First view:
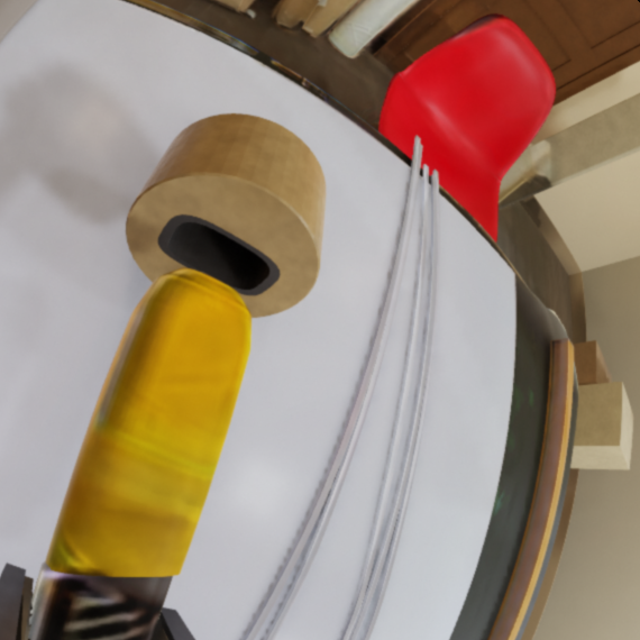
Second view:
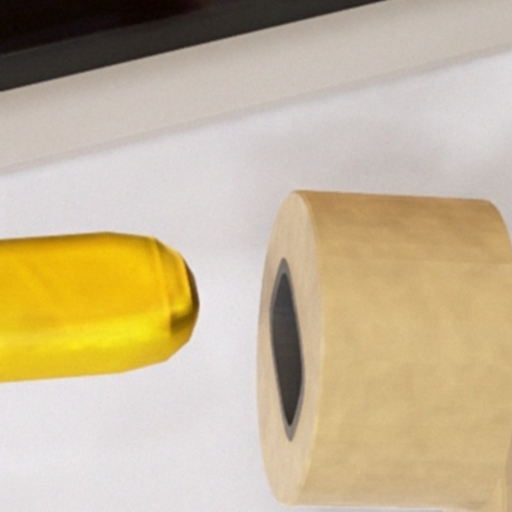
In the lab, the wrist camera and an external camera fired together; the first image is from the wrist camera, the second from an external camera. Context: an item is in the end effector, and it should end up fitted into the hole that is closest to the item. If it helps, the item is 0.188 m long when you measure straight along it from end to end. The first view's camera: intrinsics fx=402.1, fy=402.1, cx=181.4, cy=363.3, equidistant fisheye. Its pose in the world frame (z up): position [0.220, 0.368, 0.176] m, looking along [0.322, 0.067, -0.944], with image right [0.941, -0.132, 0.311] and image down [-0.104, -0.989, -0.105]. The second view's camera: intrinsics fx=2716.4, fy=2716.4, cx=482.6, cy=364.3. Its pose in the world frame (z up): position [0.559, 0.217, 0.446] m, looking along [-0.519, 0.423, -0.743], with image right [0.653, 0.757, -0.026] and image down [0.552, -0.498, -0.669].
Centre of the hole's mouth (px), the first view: (218, 257)
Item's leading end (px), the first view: (209, 280)
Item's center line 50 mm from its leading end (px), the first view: (144, 480)
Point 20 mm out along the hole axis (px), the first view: (201, 309)
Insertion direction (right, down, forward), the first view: [0.29, -0.84, 0.45]
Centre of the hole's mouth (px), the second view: (286, 348)
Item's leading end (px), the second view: (196, 295)
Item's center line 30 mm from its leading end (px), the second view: (31, 308)
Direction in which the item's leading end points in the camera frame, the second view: [0.97, -0.09, 0.22]
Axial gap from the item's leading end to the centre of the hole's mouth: 18.0 mm
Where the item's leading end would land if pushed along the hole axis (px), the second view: (293, 298)
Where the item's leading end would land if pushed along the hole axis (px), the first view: (225, 233)
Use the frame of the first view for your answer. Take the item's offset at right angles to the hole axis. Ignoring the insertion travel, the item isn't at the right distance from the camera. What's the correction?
Move it farther from the camera.
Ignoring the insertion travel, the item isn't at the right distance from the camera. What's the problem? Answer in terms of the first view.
It's too close to the camera.
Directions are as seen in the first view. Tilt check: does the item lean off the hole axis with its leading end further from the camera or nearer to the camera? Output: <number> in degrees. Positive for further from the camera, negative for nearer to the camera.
-8
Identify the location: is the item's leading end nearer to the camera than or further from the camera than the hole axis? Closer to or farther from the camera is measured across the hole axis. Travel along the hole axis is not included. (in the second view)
Nearer
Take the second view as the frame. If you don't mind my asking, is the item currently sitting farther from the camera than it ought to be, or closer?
closer
